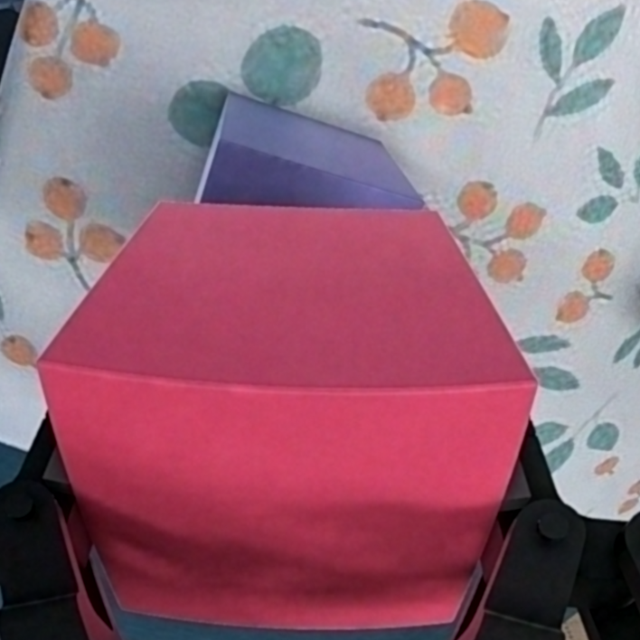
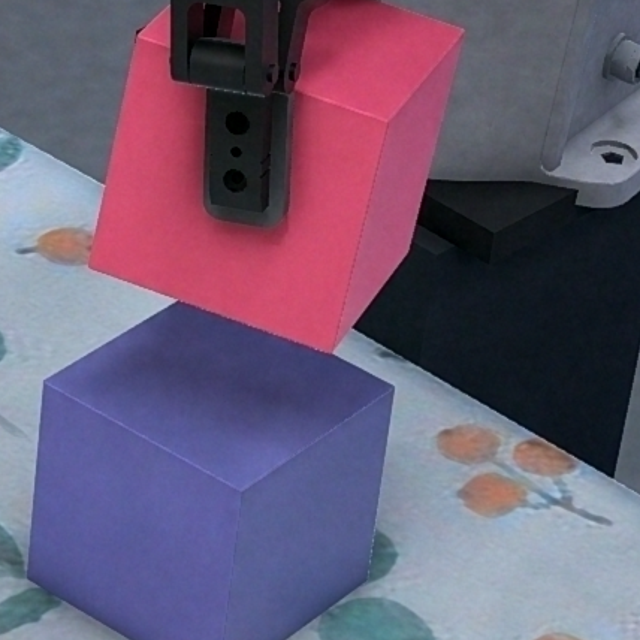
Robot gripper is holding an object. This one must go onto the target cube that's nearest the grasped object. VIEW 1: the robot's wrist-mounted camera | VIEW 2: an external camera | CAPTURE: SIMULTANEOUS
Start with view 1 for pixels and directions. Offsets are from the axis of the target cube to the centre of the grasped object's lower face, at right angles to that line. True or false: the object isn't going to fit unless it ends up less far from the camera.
False
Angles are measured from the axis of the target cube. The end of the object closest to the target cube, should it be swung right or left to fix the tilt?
It should be swung left.
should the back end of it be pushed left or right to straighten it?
right
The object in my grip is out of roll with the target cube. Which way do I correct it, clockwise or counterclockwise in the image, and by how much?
Clockwise, by 17.9°.
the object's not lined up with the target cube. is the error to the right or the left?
to the left
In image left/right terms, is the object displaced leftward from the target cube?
Yes
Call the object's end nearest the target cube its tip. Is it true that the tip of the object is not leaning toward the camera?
Yes
